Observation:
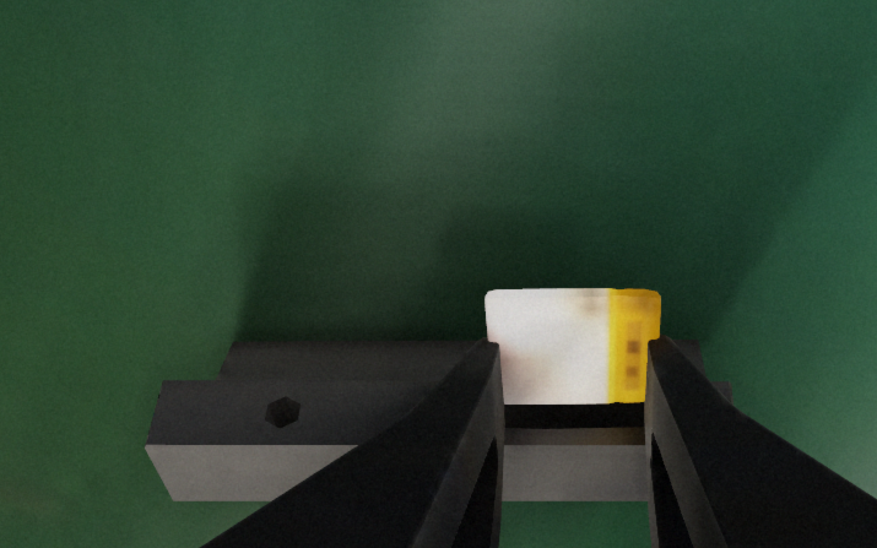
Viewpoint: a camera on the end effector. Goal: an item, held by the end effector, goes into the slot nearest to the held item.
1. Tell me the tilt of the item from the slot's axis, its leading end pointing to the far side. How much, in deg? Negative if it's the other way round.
-8

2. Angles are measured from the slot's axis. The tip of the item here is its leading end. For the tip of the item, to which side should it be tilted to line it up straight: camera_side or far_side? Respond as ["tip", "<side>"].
["tip", "far_side"]

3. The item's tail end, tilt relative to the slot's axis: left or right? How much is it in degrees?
left, 1°

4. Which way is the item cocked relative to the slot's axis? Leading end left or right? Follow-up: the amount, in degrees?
right, 1°

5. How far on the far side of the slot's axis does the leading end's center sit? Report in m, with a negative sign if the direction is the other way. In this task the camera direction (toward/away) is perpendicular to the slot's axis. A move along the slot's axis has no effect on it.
0.0003
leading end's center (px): [574, 400]
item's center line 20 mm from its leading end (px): [572, 302]
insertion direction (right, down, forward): [-0.02, 0.64, 0.76]
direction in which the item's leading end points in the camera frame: [0.01, 0.75, 0.67]
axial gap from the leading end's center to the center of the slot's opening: 0.0030 m
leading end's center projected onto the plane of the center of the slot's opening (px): [574, 411]
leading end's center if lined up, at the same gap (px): [571, 401]
